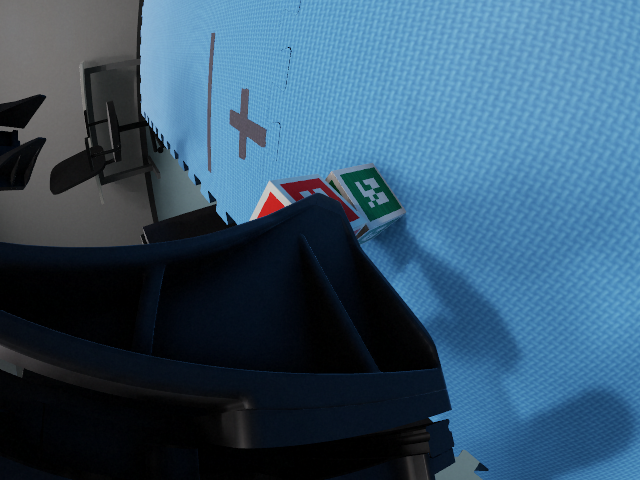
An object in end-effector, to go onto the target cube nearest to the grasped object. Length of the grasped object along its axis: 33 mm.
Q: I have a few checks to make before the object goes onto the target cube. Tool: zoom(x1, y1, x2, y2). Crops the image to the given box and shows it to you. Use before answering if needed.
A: zoom(260, 130, 420, 290)
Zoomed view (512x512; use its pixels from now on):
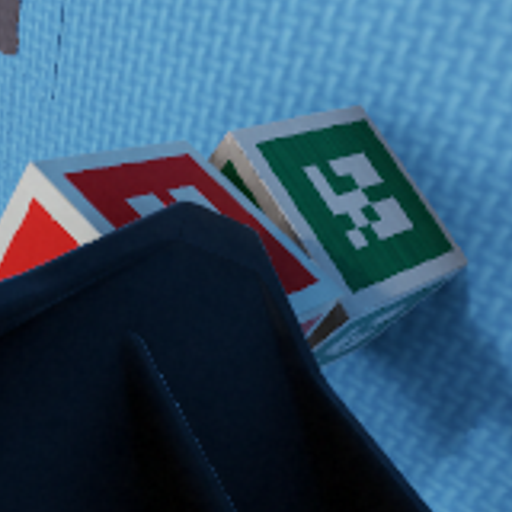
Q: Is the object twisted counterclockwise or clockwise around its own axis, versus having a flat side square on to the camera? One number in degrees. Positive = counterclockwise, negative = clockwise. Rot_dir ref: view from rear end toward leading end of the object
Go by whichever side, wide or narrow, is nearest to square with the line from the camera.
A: 28
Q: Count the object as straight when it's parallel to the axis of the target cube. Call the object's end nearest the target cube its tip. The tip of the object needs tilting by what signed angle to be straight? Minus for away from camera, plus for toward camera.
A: +15°
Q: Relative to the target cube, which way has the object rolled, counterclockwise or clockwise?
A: counterclockwise
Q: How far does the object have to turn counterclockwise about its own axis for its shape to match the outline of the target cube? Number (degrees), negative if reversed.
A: -11
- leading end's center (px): [205, 293]
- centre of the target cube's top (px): [233, 278]
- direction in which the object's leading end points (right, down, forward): [0.56, -0.26, 0.78]
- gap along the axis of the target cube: 6 mm
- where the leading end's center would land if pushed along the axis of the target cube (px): [235, 282]
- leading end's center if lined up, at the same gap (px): [203, 289]
